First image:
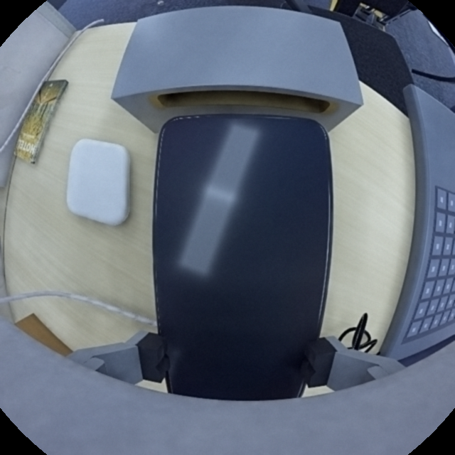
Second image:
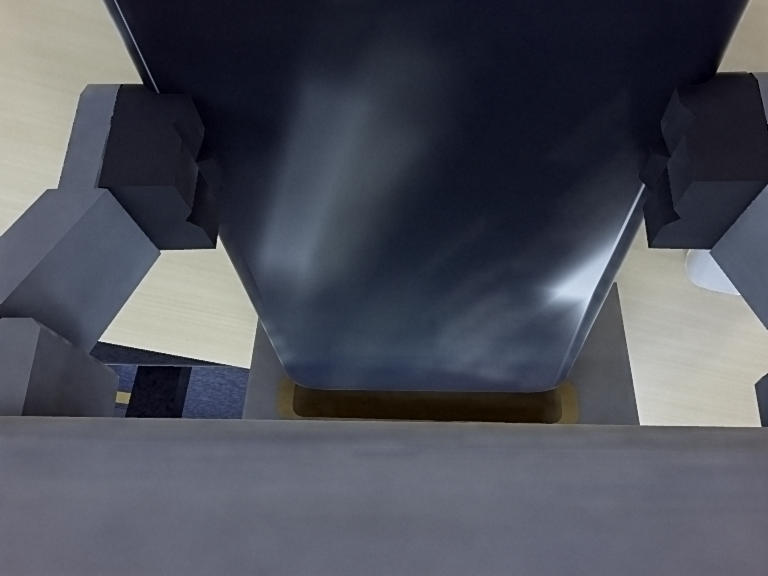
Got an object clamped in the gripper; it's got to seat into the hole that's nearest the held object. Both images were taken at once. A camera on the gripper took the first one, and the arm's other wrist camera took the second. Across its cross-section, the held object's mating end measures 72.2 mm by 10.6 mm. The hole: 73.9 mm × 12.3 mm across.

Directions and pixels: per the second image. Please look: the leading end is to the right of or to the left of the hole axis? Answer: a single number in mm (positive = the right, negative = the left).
-0.4

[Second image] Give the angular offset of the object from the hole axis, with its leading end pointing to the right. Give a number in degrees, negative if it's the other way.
1.3

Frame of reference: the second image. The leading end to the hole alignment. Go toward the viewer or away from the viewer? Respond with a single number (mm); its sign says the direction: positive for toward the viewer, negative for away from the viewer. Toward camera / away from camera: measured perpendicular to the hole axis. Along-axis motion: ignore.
3.6

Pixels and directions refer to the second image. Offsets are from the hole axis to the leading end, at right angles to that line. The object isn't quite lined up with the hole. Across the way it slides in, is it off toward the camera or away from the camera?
away

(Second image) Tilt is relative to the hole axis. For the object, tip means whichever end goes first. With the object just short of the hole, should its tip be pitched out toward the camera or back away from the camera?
Out toward the camera
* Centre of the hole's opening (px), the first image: x=244, y=98
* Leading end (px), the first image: x=244, y=116
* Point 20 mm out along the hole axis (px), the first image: x=242, y=140
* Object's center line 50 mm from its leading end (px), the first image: x=243, y=235
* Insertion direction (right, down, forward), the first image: [0.04, -0.99, -0.10]
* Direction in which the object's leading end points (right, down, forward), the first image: [0.02, -1.00, -0.02]
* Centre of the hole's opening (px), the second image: x=426, y=399
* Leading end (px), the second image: x=425, y=375
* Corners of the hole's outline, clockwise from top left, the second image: x=295, y=375, x=559, y=382, x=563, y=424, x=290, y=416
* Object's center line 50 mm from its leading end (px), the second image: x=424, y=288
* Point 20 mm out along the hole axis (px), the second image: x=427, y=367
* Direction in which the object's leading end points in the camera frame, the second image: [0.06, 0.47, 0.88]
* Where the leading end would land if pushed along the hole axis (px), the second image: x=425, y=387
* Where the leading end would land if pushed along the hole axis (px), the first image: x=244, y=102
